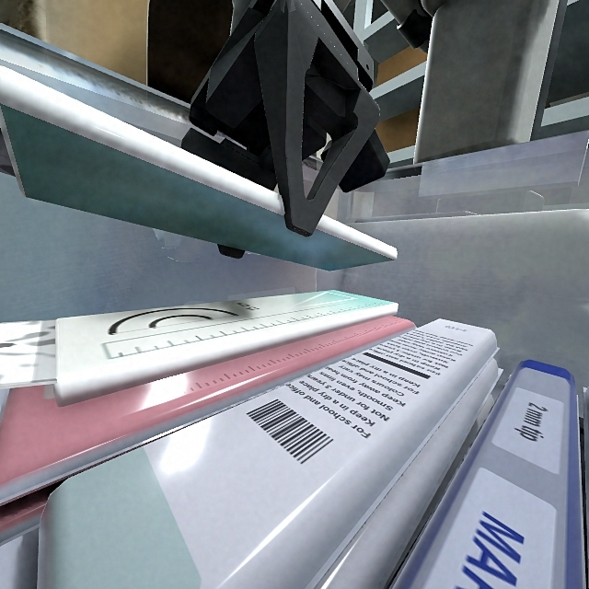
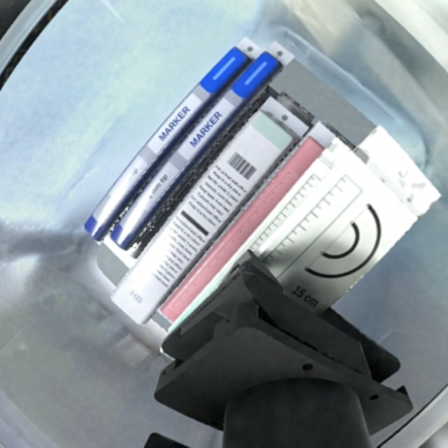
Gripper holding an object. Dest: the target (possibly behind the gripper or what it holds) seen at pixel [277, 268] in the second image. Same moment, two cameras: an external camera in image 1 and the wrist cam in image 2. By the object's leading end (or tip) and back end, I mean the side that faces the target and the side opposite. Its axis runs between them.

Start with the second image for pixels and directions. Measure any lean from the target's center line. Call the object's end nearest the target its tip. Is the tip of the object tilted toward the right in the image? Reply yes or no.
no
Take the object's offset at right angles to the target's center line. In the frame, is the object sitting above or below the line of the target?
Below
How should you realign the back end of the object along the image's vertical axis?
Tilt it up
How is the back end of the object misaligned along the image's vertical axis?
Tilted down
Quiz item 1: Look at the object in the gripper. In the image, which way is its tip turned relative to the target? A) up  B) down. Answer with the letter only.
A
